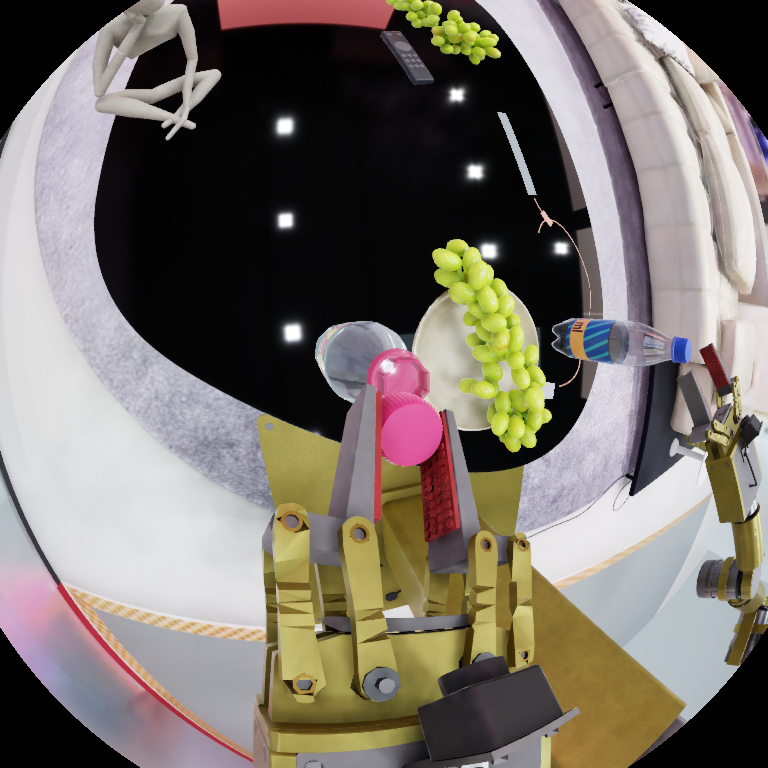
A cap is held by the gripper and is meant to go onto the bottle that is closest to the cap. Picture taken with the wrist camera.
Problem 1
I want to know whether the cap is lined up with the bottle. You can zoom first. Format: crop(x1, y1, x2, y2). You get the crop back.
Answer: crop(310, 310, 510, 510)
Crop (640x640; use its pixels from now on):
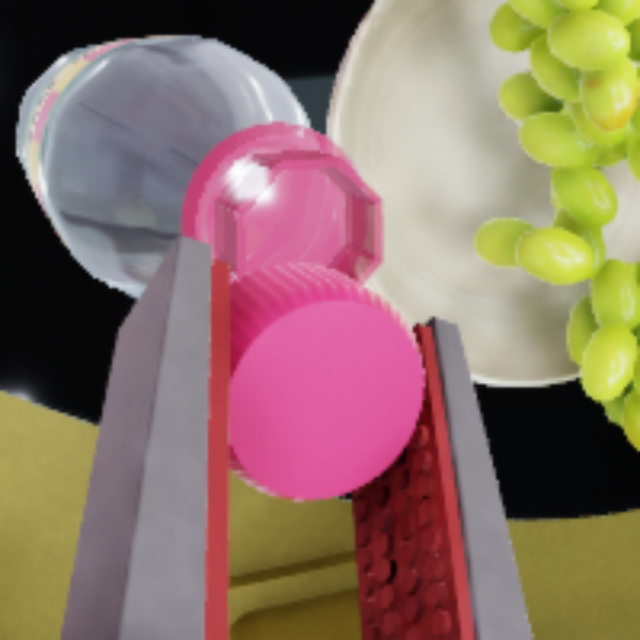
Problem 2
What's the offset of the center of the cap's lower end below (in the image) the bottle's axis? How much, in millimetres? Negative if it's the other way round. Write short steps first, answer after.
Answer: Leading end at (288, 366), bottle at (311, 237)
Gap along the axis ≈ 9.0 mm
Pushed straight on, it lands at (268, 348)
Its miss has a component of 108.4 px toward the bottom of the picture
Scale that way ≈ 6.51 px/mm
Offset = 108.4 / 6.51 = 16.7 mm
Answer: 16.7
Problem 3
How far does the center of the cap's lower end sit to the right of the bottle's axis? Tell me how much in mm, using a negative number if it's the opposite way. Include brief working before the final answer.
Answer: Leading end at (288, 366), bottle at (311, 237)
Gap along the axis ≈ 9.0 mm
Pushed straight on, it lands at (268, 348)
Its miss has a component of 41.6 px to the left
Scale that way ≈ 6.35 px/mm
Offset = 41.6 / 6.35 = 6.6 mm
Answer: -6.6
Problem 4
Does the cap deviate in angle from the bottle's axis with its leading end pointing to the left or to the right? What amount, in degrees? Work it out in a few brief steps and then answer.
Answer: Leading end at (288, 366)
10 mm back along its center line: (312, 388)
If it were straight, that would be at (312, 387)
The difference has a component of 0.0 px to the right
At about 7.1 px/mm, that's 0.0 / 7.1 = 0.0 mm
Its back end leans asin(0.0 / 10) = 0° that way
Answer: 0 degrees
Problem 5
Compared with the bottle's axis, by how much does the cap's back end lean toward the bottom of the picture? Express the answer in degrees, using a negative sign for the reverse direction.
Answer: 0
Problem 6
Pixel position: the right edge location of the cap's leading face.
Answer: (385, 356)
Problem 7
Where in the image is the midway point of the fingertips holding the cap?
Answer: (290, 345)
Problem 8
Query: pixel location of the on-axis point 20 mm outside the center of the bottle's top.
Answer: (364, 263)
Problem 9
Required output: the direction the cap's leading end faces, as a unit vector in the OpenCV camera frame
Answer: [-0.27, -0.18, 0.95]
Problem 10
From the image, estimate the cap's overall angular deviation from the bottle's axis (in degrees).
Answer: 0 degrees
